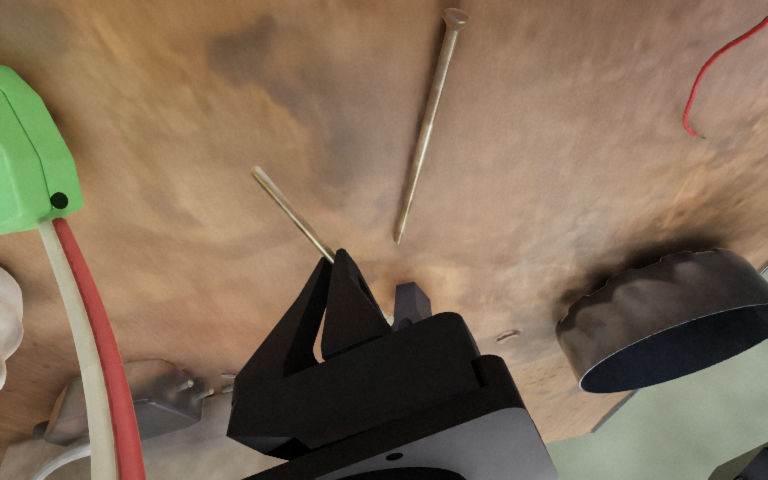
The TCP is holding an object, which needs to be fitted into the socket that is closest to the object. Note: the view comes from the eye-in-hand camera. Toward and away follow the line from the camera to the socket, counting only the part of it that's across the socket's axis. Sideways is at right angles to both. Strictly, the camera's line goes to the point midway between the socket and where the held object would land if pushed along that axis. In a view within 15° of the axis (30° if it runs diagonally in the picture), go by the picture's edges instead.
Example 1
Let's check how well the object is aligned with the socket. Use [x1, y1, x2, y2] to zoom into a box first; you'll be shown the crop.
[350, 280, 450, 380]
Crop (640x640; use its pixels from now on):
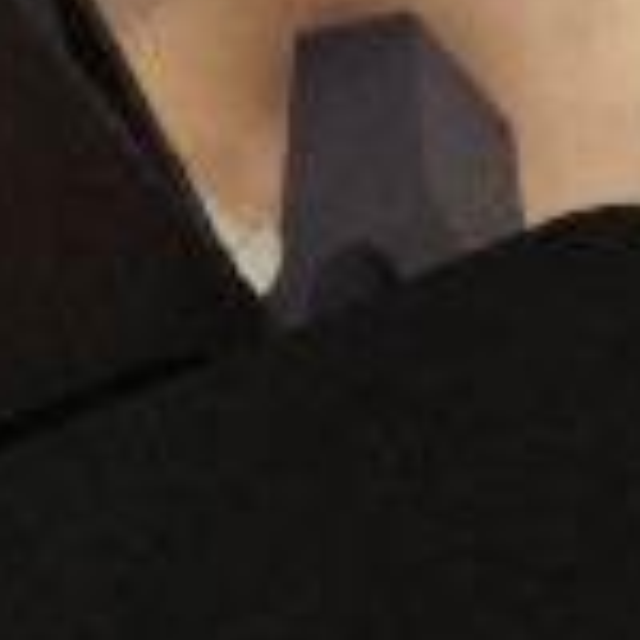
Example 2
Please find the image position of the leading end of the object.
(241,262)
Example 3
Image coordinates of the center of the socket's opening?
(353,293)
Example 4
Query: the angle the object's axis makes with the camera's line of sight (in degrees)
34
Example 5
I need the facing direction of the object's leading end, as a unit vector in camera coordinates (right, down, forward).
[0.38, 0.57, 0.73]
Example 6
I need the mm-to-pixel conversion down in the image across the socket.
11.1
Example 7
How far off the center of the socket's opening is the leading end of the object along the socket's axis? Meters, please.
0.011 m
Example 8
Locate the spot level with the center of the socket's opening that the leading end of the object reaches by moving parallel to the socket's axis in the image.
(290,304)
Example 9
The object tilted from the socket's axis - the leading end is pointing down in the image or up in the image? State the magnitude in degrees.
Can't tell exactly from this view: somewhere between 21° up and 9° down. A closer look or another angle would help.
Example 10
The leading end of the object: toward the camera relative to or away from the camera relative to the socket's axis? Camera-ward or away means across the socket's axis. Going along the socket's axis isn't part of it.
Away
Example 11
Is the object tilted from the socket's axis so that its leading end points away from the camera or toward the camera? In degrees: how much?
Unclear from this view: probably between 19° toward and 10° away. I'd look again from closer, or from another side.
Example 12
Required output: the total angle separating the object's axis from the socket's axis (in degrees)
5
